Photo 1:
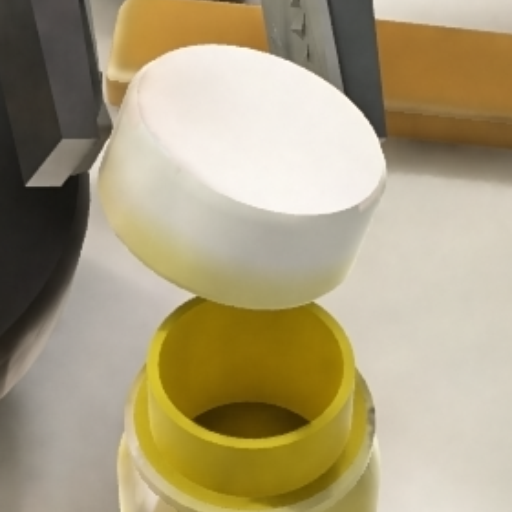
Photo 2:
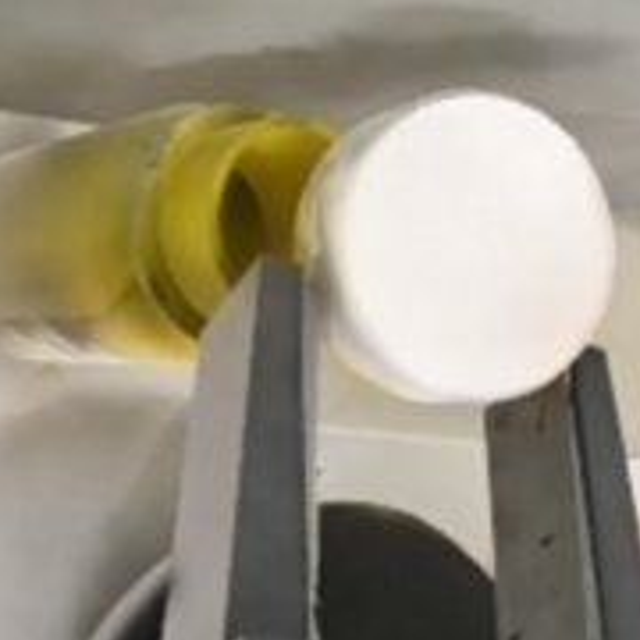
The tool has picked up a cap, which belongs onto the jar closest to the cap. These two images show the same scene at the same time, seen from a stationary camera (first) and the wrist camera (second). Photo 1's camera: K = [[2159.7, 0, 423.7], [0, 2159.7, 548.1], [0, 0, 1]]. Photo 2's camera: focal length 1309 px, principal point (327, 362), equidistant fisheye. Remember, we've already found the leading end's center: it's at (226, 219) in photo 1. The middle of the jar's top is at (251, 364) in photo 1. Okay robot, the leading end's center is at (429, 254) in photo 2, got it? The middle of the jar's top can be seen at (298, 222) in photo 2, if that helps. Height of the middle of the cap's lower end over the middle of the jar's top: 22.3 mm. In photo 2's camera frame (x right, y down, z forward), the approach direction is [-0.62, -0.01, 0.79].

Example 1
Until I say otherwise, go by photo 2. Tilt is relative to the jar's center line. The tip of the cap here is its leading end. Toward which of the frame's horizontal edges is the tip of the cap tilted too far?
Toward the bottom edge

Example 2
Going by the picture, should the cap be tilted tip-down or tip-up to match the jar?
tip-up

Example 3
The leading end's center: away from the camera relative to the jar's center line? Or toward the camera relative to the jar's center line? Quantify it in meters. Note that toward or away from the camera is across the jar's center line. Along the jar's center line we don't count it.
away, 0.0002 m

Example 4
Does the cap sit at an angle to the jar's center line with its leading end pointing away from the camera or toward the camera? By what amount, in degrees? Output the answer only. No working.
away, 19 degrees

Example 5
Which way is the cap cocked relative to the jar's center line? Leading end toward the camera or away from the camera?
away

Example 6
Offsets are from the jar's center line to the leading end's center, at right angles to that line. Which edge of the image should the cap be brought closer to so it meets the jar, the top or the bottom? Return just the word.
top

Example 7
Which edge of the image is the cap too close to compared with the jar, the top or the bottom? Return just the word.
bottom
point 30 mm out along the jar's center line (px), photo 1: (253, 199)
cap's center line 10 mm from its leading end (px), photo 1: (251, 153)
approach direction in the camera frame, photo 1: [-0.07, 0.55, 0.83]
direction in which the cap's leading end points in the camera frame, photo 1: [-0.35, 0.64, 0.68]
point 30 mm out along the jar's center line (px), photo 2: (474, 203)
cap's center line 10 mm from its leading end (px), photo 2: (469, 246)
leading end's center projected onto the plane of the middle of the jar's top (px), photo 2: (303, 263)
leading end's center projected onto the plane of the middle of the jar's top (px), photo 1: (226, 339)

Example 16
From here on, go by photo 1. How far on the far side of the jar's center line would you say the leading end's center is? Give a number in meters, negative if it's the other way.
0.0038

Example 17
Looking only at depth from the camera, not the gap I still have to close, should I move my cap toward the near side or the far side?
Toward the near side.
